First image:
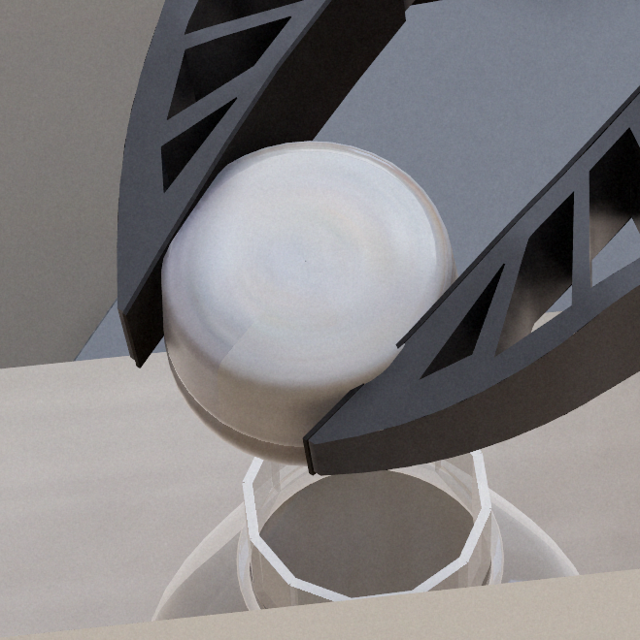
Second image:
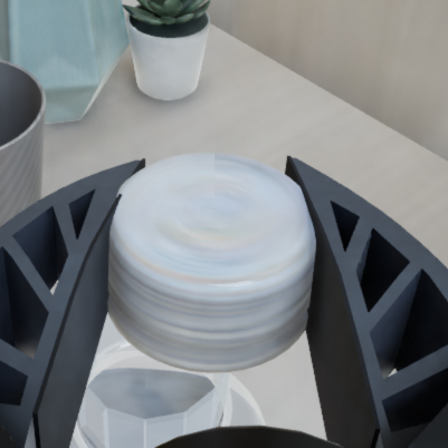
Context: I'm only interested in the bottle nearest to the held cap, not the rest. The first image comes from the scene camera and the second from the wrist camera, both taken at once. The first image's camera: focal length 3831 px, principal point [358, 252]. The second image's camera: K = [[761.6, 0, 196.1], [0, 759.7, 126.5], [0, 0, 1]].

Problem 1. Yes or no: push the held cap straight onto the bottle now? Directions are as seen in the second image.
No. Swing the held cap's rear end 4° closer to the camera, pivoting on its lower end. Shift the held cap 11.5 mm left and 4.6 mm farther from the camera. Then push it straight on.
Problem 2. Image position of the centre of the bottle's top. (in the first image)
[367, 495]
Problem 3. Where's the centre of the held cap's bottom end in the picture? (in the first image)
[316, 334]
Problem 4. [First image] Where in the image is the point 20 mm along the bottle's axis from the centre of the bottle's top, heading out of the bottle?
[365, 425]
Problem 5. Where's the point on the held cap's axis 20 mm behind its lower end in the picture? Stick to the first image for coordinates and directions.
[306, 263]
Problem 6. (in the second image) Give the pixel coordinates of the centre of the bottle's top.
[151, 353]
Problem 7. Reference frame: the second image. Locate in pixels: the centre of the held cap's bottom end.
[208, 290]
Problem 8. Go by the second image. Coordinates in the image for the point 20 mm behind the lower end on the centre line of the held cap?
[214, 212]
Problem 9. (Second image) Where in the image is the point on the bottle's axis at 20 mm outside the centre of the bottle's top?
[151, 293]
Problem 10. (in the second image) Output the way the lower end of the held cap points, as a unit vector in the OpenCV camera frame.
[-0.04, 0.83, 0.55]
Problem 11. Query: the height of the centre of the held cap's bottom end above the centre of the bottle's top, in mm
27.0 mm
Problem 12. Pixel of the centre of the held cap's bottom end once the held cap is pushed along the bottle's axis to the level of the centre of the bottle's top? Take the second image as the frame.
[202, 372]
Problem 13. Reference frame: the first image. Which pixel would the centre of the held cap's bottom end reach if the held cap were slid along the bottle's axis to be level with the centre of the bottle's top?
[320, 431]
